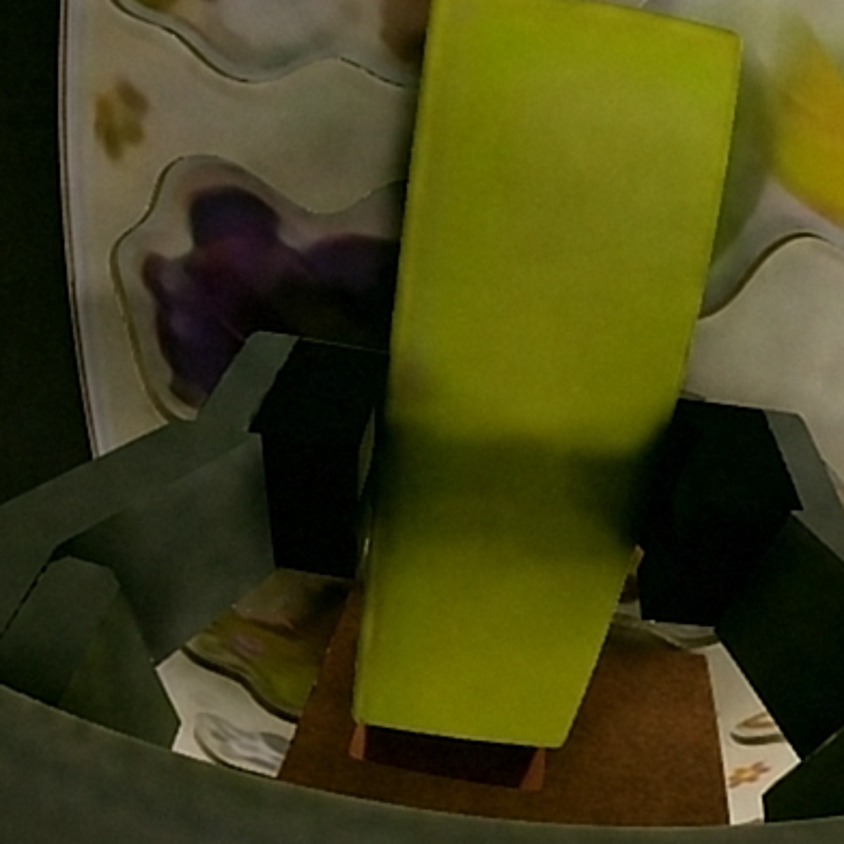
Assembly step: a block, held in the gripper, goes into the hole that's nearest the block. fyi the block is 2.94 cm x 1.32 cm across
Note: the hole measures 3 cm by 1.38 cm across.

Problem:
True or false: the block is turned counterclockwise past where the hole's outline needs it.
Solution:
True

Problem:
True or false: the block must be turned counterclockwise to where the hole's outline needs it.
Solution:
False

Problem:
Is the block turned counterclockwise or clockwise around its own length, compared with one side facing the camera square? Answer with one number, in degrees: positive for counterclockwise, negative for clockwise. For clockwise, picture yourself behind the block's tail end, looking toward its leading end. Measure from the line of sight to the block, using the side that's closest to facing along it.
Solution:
7

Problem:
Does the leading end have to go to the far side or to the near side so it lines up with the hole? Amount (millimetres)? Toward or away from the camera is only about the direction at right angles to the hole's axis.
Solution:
2 mm to the far side

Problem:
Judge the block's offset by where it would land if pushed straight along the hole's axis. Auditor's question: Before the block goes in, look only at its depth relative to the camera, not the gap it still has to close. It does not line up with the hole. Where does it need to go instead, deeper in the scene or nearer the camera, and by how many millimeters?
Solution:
Deeper in the scene, 2 mm

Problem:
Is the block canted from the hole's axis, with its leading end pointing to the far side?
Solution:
no

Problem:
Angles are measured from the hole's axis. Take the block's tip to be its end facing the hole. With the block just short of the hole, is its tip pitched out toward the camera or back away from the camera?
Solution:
Out toward the camera

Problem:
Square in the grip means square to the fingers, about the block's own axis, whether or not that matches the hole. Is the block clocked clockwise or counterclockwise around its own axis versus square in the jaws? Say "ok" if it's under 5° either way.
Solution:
ok

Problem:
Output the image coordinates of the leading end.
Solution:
[460, 707]

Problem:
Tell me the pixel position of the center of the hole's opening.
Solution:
[451, 740]

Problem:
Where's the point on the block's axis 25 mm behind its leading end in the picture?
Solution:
[491, 571]

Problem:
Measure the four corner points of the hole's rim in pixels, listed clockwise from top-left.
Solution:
[368, 689], [547, 721], [542, 792], [346, 756]

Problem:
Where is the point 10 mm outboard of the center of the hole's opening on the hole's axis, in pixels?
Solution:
[460, 706]

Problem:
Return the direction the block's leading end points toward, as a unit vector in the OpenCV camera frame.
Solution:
[-0.12, 0.94, 0.31]

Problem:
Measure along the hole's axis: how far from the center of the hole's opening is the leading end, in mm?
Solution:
12 mm

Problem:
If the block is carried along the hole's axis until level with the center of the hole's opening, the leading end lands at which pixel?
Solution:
[449, 748]

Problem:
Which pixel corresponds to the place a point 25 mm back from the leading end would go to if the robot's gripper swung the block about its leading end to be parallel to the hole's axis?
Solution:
[488, 588]
